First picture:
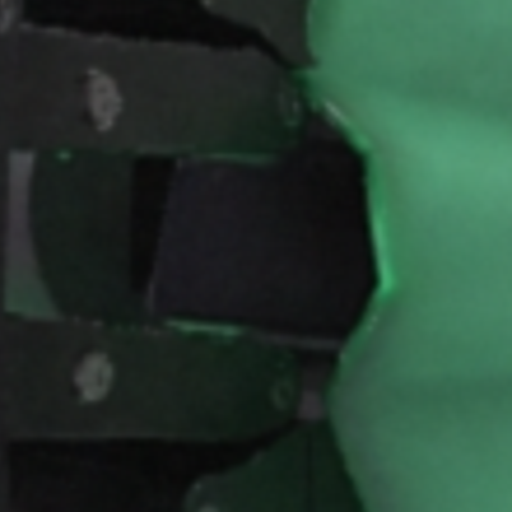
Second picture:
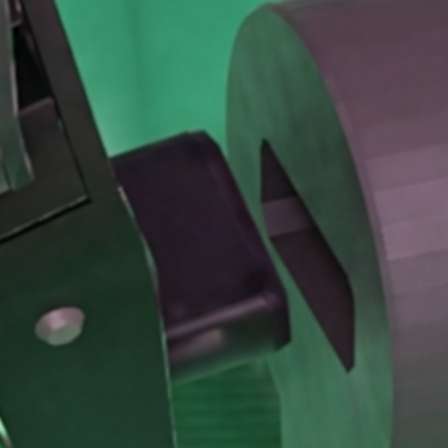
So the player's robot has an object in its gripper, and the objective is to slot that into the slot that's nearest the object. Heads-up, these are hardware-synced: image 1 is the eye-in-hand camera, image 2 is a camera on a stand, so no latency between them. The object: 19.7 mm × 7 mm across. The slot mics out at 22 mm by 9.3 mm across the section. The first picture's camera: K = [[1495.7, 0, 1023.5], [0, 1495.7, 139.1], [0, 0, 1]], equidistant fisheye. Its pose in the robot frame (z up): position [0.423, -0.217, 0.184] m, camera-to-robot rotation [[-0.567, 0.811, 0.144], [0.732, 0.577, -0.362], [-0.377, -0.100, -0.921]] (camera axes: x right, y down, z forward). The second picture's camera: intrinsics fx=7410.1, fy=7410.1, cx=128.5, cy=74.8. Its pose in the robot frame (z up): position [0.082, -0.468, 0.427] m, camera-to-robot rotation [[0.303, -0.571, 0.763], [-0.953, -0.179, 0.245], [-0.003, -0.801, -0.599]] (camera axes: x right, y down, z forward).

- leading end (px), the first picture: (174, 242)
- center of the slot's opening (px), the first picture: (161, 203)
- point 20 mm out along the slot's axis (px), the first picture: (261, 207)
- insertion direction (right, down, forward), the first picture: [-0.93, 0.01, 0.38]
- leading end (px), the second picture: (256, 233)
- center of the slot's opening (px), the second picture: (307, 256)
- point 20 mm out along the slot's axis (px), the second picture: (57, 307)
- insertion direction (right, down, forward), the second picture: [0.95, -0.19, 0.25]
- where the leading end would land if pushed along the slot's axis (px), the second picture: (287, 227)
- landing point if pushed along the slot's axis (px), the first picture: (163, 241)
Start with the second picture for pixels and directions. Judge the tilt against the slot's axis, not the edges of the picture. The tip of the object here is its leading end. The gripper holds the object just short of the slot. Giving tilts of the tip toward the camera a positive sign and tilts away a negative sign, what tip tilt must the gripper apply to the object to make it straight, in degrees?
-5°
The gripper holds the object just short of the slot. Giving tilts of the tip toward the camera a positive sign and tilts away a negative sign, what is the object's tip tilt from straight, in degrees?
+5°
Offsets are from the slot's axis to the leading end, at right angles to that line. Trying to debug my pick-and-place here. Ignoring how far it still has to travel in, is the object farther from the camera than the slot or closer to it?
Farther
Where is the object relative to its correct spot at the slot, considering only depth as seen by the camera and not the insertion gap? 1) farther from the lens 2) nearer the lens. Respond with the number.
1
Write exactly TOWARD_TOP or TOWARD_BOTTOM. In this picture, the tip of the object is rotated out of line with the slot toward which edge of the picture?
TOWARD_TOP
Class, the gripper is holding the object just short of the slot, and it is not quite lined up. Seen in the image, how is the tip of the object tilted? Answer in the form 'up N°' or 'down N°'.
up 6°
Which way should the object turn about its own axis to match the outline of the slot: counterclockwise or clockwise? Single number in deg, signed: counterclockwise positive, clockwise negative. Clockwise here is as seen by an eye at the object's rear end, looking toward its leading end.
13
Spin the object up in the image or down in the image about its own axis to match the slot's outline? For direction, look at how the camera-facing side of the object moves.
up
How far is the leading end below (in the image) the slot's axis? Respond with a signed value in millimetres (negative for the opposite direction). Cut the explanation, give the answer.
-2.5
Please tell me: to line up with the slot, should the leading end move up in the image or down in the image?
down
